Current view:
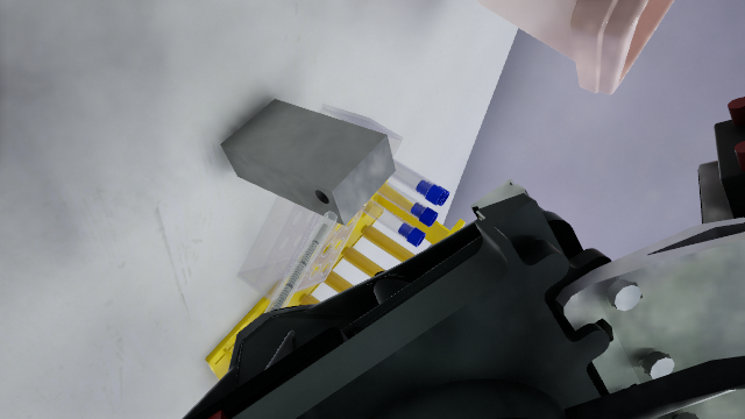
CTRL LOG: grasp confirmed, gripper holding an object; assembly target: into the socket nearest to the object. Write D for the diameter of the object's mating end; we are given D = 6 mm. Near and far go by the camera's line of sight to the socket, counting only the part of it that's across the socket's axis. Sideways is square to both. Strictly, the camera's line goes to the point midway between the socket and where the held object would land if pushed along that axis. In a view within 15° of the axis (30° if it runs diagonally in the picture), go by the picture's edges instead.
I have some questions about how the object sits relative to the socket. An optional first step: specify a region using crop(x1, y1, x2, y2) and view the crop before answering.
crop(260, 150, 380, 270)
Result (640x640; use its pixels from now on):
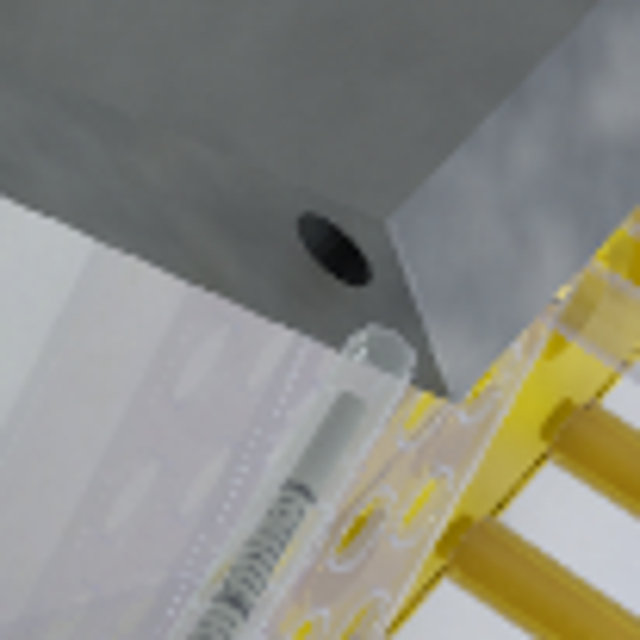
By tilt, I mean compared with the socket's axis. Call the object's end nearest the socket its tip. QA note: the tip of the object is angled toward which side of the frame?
Left
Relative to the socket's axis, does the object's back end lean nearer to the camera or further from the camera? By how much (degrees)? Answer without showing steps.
nearer, 19.2 degrees
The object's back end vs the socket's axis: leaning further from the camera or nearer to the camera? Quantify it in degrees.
nearer, 19.2 degrees
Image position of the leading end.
(388, 343)
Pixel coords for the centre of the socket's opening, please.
(333, 250)
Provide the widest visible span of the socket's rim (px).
97 px
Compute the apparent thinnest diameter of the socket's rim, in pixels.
40 px
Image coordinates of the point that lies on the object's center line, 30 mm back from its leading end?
(240, 590)
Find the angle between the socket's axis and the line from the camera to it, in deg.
65.4 degrees
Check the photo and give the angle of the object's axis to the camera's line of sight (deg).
47.7 degrees
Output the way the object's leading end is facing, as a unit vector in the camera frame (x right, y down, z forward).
[0.33, -0.63, 0.71]
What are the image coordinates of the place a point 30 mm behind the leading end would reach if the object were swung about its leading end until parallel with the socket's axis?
(152, 593)
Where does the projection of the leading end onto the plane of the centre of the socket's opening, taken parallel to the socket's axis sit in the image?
(409, 321)
